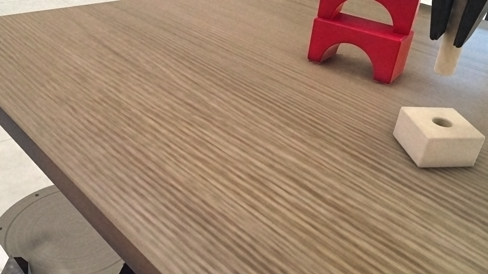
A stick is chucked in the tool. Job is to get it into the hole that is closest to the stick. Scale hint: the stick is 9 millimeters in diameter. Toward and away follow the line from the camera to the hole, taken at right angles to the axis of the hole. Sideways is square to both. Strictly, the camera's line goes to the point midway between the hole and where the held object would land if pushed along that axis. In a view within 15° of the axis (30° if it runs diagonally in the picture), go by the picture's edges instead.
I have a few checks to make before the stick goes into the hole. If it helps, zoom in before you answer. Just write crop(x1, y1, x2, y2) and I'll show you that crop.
crop(288, 0, 488, 200)
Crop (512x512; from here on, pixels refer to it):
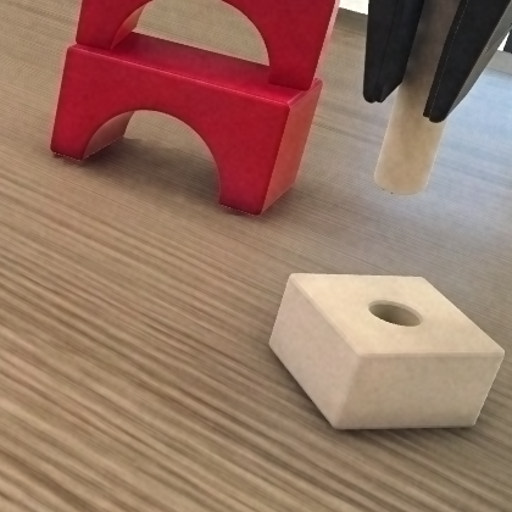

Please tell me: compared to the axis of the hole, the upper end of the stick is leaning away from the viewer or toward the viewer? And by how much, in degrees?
Toward, 15 deg

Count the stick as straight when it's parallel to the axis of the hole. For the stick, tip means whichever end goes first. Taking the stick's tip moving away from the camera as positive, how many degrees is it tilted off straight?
15°

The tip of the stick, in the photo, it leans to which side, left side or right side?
right

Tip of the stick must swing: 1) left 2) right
1

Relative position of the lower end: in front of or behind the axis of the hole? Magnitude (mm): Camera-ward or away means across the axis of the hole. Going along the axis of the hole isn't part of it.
Behind, 4 mm

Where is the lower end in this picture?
(399, 181)

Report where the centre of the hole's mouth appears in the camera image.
(395, 311)

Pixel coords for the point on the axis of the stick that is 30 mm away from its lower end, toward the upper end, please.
(445, 29)

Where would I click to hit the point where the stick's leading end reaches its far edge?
(404, 168)

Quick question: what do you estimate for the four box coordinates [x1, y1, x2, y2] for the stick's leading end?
[373, 167, 426, 196]

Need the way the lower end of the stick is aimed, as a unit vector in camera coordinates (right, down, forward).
[0.06, 0.72, 0.69]

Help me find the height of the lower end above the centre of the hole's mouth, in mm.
23 mm

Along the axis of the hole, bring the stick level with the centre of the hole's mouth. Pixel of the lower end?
(361, 293)
